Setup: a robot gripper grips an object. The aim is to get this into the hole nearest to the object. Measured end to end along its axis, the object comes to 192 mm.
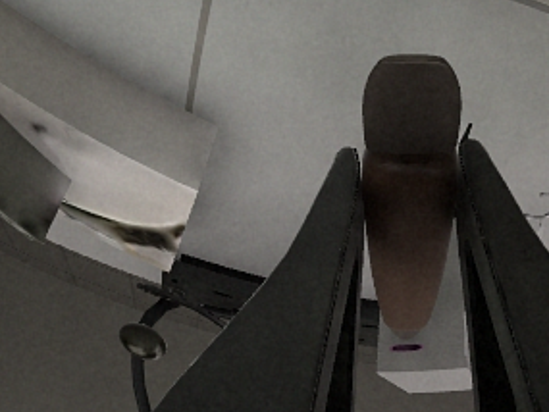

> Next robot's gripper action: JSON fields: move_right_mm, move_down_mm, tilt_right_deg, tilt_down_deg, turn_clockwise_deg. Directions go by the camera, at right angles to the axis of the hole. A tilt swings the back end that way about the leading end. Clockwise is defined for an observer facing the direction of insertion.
{"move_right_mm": -1.0, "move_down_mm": 2.8, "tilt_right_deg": -17, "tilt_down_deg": -6, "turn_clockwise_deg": 0}
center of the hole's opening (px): (406, 347)
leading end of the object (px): (405, 339)
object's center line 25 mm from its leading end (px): (405, 328)
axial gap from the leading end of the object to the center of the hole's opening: 5.1 mm
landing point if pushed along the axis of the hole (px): (408, 342)
